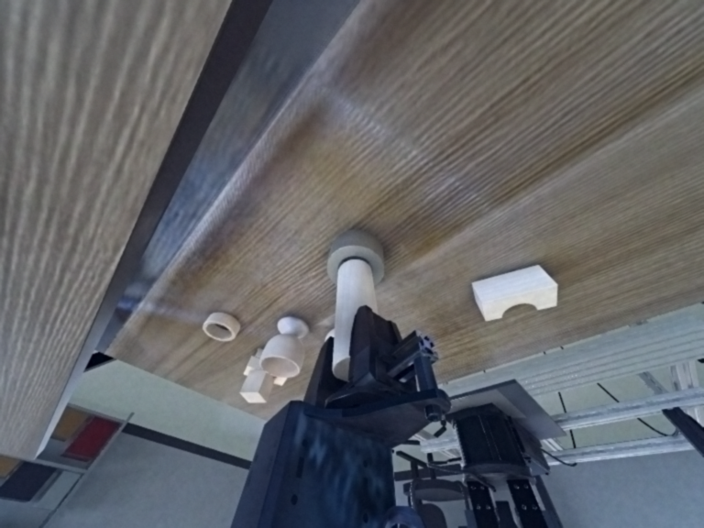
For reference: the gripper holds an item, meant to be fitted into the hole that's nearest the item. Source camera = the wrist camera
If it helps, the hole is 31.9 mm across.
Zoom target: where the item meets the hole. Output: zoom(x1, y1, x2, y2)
zoom(310, 220, 410, 320)
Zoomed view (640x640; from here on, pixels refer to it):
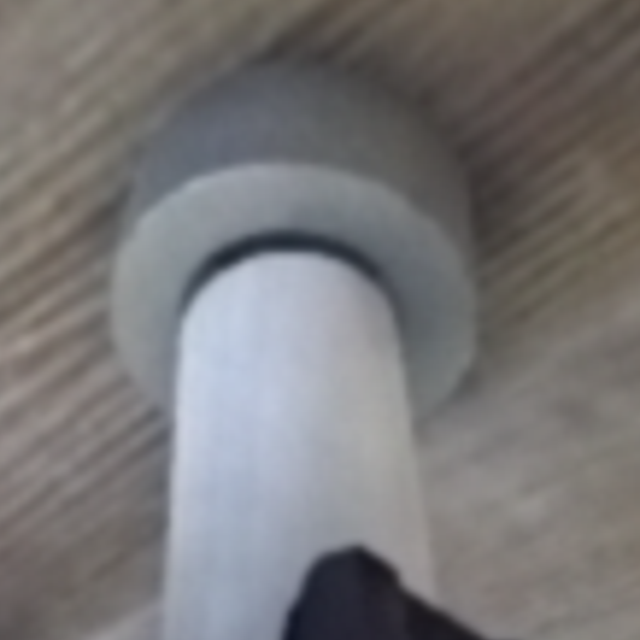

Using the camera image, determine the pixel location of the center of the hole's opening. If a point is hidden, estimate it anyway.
(290, 323)

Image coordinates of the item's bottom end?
(288, 342)

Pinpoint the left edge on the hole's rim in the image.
(178, 313)

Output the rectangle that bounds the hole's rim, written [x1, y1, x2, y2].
[179, 230, 403, 408]

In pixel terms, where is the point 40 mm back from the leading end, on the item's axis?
(298, 546)

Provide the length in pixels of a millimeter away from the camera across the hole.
5.6

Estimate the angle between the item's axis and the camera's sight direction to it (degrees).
36 deg

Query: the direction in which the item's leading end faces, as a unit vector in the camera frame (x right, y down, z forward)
[-0.02, -0.56, 0.83]

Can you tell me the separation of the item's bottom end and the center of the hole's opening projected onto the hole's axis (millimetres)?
4.1 mm

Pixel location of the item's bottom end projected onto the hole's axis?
(288, 341)

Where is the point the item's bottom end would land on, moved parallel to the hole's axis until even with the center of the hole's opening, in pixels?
(290, 324)

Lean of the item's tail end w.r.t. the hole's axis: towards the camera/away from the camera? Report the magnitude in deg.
towards, 3 deg
